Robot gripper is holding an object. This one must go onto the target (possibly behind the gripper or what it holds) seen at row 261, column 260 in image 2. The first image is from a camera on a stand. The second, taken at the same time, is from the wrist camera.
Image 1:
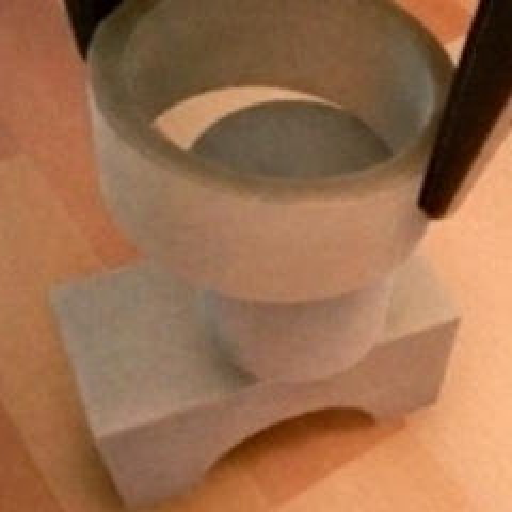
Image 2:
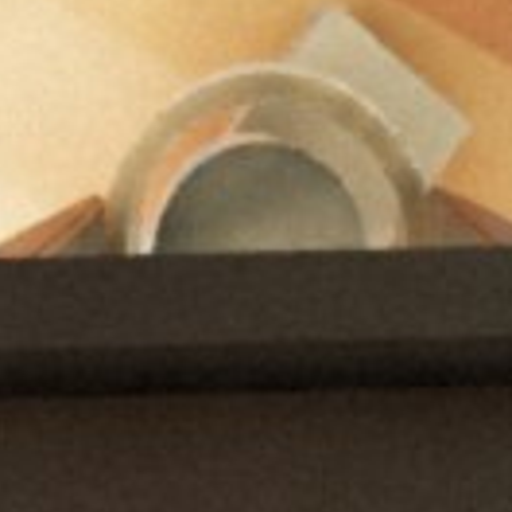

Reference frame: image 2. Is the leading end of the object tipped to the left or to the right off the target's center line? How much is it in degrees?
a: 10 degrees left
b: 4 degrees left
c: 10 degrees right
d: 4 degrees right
d
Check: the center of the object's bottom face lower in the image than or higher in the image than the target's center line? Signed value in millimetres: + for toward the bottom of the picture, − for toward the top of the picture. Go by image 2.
-4.4
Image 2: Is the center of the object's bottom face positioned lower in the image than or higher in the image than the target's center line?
Higher
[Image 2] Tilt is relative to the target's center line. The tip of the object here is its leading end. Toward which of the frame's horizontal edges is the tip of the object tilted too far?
Toward the top edge
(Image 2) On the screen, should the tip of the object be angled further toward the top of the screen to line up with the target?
No
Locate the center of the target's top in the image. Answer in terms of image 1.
(293, 173)
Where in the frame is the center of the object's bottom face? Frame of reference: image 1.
(271, 175)
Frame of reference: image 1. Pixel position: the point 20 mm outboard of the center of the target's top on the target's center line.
(291, 36)
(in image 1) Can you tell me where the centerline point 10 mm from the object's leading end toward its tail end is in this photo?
(278, 107)
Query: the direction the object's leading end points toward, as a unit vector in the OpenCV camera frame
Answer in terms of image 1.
[-0.15, 0.54, 0.83]
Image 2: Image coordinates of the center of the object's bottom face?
(267, 226)
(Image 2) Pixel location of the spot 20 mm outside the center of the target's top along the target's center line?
(272, 286)
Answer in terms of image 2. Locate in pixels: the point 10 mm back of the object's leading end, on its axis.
(267, 244)
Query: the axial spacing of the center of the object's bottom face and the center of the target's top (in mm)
3.4
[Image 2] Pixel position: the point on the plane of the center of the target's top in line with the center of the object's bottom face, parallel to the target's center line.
(265, 223)
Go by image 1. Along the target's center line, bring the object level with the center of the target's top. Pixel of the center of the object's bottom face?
(272, 194)
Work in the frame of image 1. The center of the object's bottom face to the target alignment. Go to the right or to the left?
Right
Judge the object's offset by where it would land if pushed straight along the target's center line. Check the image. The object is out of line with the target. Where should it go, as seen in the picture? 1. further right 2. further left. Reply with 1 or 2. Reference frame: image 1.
1
